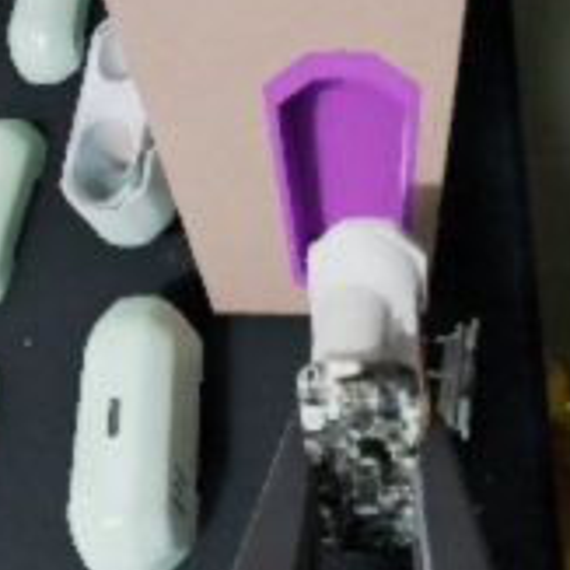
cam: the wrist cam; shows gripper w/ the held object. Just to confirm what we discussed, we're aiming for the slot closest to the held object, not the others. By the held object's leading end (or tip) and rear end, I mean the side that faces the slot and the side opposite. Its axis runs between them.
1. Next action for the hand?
Tilt the held object's rear end 15.6° further from the camera, pivoting on its leading end. Shift the held object 5 mm to the left. Then guide it straight in.

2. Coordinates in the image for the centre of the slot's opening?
[346, 202]

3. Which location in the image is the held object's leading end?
[369, 354]

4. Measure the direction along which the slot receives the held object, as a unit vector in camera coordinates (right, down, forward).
[0.03, -0.80, 0.60]

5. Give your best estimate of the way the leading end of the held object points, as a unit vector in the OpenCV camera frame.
[0.04, -0.61, 0.80]

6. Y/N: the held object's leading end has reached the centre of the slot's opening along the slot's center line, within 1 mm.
No

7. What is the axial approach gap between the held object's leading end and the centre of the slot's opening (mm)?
33

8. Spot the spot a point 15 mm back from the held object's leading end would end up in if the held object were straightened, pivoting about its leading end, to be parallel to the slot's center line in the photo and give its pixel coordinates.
[367, 441]
